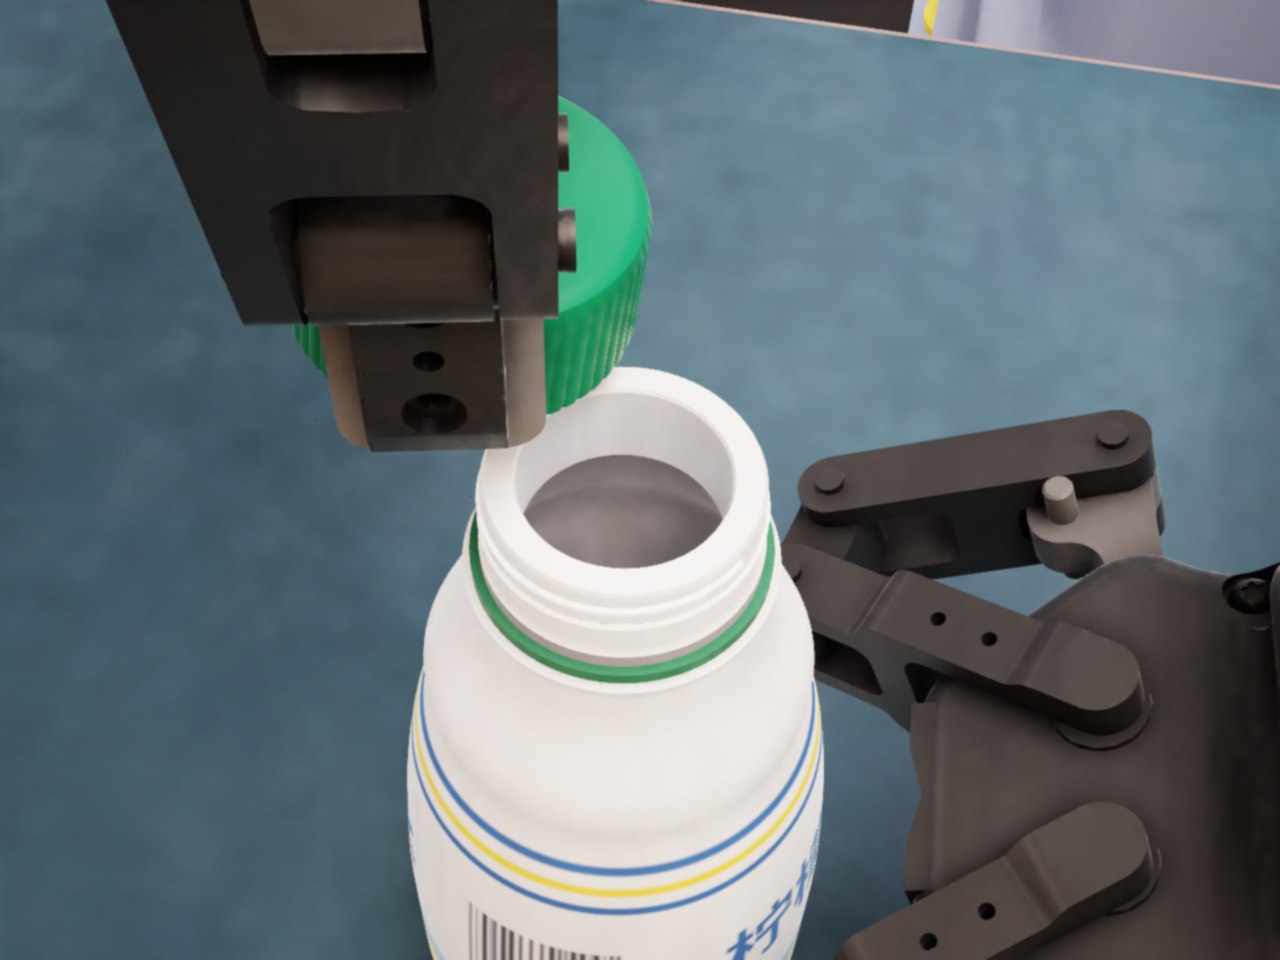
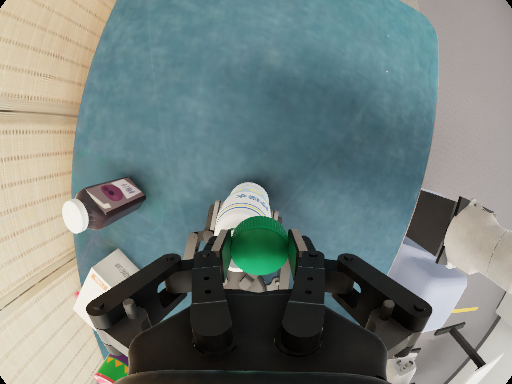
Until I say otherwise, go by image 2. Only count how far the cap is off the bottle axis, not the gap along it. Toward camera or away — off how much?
21.2 mm toward the camera.

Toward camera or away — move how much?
21.2 mm away from the camera.

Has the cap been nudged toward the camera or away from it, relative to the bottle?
Toward it

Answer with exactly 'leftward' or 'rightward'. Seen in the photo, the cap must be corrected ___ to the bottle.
leftward

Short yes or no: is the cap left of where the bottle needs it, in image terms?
No

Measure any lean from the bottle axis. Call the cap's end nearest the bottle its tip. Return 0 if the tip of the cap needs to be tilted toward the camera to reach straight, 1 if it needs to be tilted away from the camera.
1

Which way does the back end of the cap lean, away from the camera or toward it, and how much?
Away from the camera, 6 degrees.

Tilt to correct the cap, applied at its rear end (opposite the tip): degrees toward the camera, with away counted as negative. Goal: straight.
6°

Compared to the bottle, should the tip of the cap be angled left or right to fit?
Right.

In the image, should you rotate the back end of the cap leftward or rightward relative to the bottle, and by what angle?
Leftward, 2°
